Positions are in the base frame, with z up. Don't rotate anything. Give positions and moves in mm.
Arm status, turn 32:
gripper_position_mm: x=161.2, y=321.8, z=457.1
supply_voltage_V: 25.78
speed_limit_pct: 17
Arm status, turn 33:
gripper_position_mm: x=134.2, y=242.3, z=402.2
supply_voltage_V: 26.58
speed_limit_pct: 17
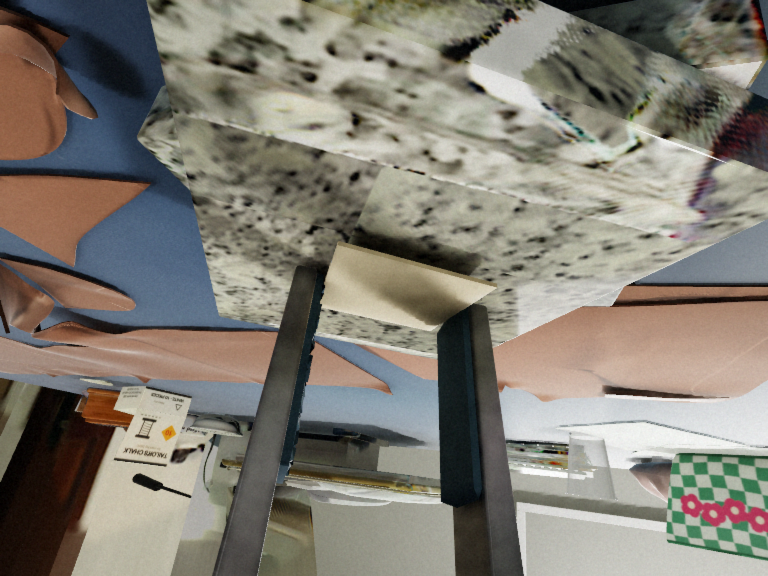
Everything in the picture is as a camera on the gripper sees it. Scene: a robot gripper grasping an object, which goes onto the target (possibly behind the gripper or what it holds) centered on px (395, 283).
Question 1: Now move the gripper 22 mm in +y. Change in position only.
x=0.0, y=22.0, z=0.0
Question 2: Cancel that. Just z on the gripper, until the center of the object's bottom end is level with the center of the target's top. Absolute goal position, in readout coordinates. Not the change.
x=134.2, y=242.3, z=399.9
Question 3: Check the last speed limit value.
17%
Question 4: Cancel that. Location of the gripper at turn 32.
x=161.2, y=321.8, z=457.1
